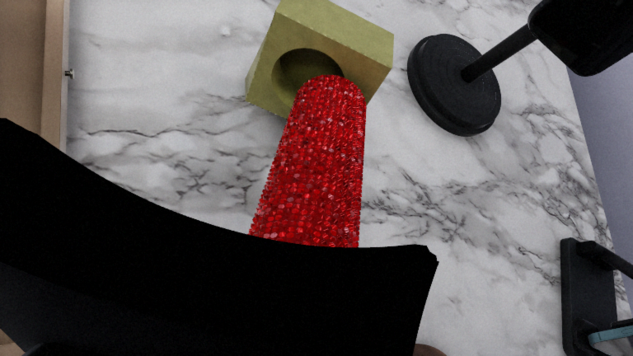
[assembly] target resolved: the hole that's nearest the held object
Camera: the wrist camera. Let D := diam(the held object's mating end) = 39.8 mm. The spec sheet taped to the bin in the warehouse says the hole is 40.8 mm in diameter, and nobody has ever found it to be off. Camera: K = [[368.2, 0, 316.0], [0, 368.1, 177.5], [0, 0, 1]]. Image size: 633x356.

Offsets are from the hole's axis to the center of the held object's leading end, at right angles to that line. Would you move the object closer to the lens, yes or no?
Yes

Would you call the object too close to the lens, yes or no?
No

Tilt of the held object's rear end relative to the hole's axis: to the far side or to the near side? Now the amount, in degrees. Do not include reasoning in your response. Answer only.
Near side, 5°

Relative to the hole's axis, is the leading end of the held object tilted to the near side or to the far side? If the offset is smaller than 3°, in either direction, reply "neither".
Far side
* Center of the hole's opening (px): [308, 83]
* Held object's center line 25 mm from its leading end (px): [325, 131]
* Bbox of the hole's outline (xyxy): [271, 48, 345, 113]
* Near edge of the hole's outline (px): [316, 49]
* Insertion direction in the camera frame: [0.16, -0.73, 0.67]
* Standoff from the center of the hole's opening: 3.8 mm
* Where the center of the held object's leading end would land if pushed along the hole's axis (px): [331, 101]
